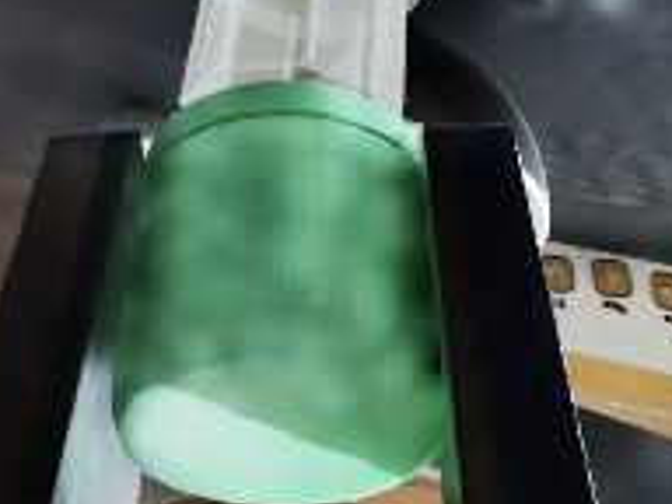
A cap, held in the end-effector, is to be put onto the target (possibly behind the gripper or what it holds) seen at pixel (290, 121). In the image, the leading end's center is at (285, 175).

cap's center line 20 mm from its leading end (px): (281, 400)
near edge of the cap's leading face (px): (294, 78)
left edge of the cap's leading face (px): (143, 167)
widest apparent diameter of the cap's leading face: 281 px
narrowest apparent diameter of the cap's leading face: 178 px
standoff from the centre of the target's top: 5 mm
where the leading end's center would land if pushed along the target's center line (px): (291, 124)
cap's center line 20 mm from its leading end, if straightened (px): (255, 417)

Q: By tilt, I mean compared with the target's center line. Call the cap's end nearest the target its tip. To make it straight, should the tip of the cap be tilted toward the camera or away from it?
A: The tip should be tilted 10° toward the camera.

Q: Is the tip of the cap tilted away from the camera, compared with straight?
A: Yes

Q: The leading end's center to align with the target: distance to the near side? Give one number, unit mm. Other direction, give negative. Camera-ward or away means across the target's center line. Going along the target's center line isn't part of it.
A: 0

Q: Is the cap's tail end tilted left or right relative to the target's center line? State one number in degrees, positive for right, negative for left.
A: 5
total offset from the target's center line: 0 mm
